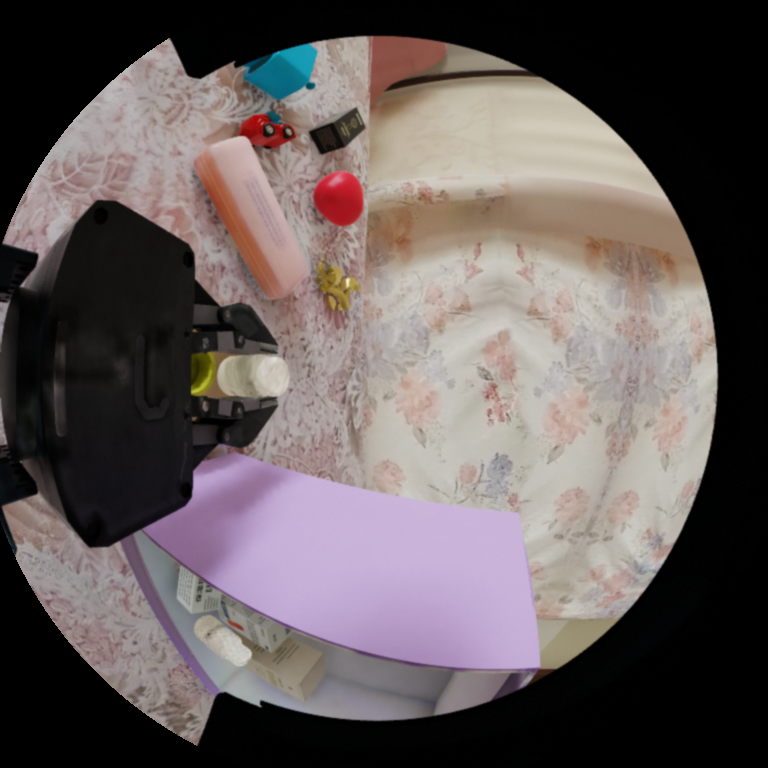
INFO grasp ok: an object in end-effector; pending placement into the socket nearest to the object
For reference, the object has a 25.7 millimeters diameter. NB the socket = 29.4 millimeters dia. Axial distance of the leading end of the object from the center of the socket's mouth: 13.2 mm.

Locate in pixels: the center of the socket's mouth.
(193, 369)

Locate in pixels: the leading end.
(232, 376)

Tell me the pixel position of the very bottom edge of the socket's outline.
(191, 393)

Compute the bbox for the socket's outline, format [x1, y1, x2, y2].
[173, 346, 212, 392]

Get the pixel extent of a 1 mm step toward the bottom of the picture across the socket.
1.6

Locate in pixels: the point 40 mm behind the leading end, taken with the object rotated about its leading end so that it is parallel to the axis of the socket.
(273, 381)

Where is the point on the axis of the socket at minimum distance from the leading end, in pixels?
(203, 370)

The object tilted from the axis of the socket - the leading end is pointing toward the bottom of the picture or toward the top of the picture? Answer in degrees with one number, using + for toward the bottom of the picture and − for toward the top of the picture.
4

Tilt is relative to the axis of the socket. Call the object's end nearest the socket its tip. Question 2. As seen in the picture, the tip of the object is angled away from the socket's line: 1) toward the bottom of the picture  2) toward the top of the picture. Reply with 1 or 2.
1

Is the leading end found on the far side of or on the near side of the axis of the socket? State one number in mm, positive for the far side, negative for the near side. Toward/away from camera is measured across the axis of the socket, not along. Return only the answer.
23

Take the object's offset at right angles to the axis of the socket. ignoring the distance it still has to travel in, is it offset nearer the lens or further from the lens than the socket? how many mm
further from the lens, 23 mm
